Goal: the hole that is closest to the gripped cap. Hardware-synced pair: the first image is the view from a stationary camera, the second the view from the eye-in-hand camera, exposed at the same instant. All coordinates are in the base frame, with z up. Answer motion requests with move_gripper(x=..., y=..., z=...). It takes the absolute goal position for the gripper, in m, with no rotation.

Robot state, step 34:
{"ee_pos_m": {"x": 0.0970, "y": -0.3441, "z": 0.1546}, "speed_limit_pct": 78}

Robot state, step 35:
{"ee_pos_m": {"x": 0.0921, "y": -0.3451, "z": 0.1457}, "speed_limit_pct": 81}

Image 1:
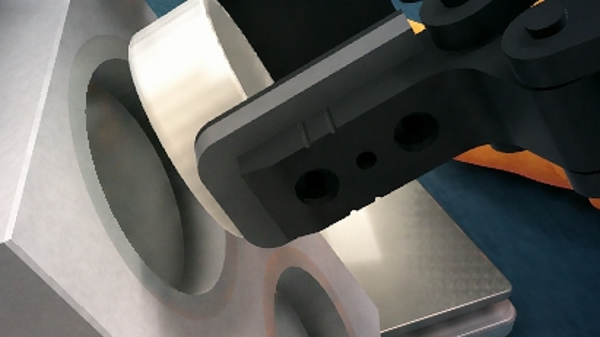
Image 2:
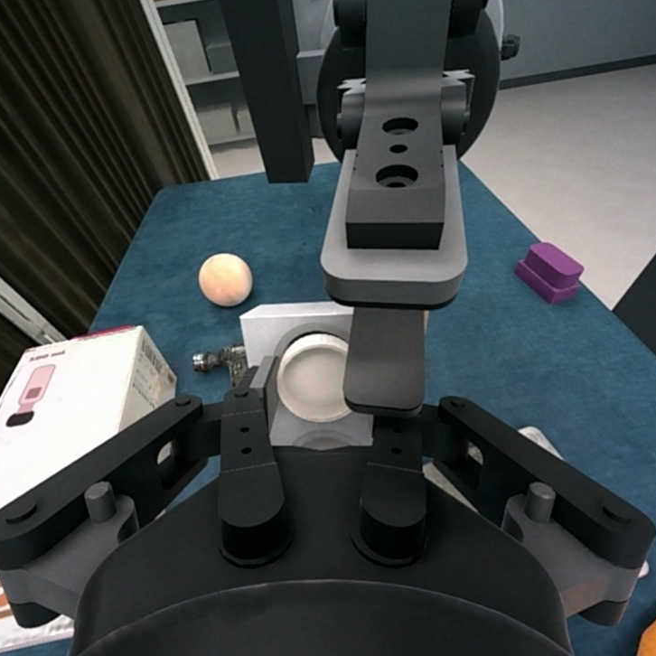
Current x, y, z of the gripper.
{"x": 0.0921, "y": -0.3451, "z": 0.1457}

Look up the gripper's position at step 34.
{"x": 0.0970, "y": -0.3441, "z": 0.1546}
